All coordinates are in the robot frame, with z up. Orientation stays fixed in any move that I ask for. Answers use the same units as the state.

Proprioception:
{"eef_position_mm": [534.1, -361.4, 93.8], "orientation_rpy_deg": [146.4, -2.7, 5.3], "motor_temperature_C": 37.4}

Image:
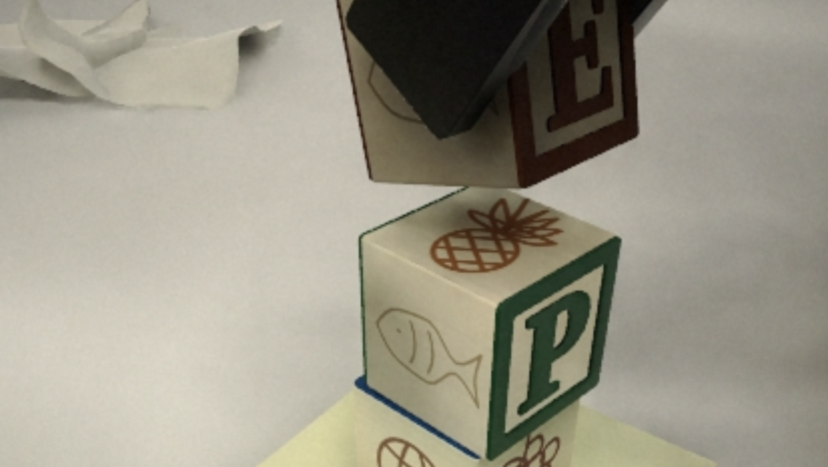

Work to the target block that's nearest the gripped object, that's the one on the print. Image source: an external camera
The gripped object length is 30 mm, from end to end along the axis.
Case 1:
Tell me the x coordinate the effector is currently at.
534.1 mm
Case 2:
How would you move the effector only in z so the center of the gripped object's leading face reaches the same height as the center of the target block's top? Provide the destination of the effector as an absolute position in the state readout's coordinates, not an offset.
[534.1, -361.4, 82.9]
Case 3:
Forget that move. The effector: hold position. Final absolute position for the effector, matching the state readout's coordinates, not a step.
[534.1, -361.4, 93.8]
